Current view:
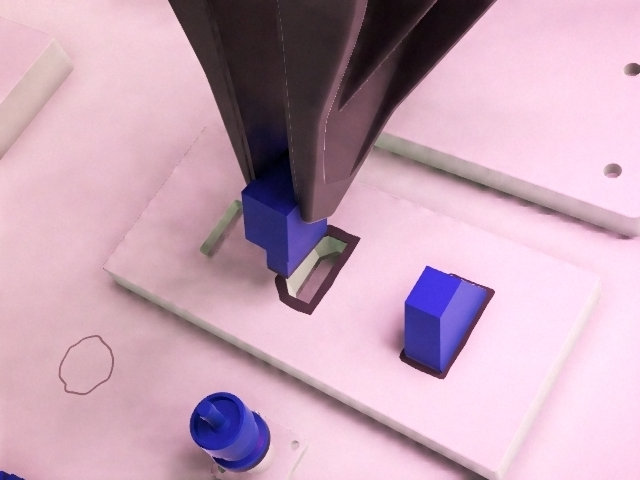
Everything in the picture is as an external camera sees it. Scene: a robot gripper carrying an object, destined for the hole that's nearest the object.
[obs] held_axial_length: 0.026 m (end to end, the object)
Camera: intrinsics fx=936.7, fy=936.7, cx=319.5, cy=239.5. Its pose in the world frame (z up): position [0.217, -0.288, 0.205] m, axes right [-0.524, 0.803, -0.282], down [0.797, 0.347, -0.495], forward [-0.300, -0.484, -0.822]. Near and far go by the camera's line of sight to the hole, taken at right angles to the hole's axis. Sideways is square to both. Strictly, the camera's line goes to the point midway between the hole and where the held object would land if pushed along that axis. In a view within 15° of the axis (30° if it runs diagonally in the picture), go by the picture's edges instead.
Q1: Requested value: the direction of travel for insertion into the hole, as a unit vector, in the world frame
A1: [0.00, 0.00, -1.00]

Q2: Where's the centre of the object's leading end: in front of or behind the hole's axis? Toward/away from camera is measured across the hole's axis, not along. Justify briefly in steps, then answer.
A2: Leading end at (294, 248), hole at (312, 265)
Gap along the axis ≈ 7.8 mm
Pushed straight in, it lands at (304, 264)
Its miss has a component of 6.2 px away from the viewer
Scale that way ≈ 3.42 px/mm
Offset = 6.2 / 3.42 = 1.8 mm
=> Behind

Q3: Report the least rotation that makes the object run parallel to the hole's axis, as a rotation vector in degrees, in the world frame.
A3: [10, 15, 0]

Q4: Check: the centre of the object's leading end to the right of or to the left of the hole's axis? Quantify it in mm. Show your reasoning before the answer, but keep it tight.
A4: Leading end at (294, 248), hole at (312, 265)
Gap along the axis ≈ 7.8 mm
Pushed straight in, it lands at (304, 264)
Its miss has a component of 6.5 px to the left
Scale that way ≈ 4.12 px/mm
Offset = 6.5 / 4.12 = 1.6 mm
=> Left, 1.6 mm

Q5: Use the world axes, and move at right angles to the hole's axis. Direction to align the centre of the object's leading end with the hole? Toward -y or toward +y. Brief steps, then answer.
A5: Move to the right ≈ 1.6 mm, along [-0.87, 0.49, 0.00]
Move away from the viewer ≈ -1.8 mm, along [-0.49, -0.87, 0.00]
y: 1.6 × 0.49 + -1.8 × -0.87 = 2.4 mm
=> +y

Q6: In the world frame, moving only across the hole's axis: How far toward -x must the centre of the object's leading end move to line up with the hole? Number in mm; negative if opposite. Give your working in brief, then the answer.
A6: Move to the right ≈ 1.6 mm, along [-0.87, 0.49, 0.00]
Move away from the viewer ≈ -1.8 mm, along [-0.49, -0.87, 0.00]
x: 1.6 × -0.87 + -1.8 × -0.49 = -0.5 mm
=> 0.5
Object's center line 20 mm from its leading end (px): (292, 192)
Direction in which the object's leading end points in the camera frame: [-0.01, 0.62, 0.79]
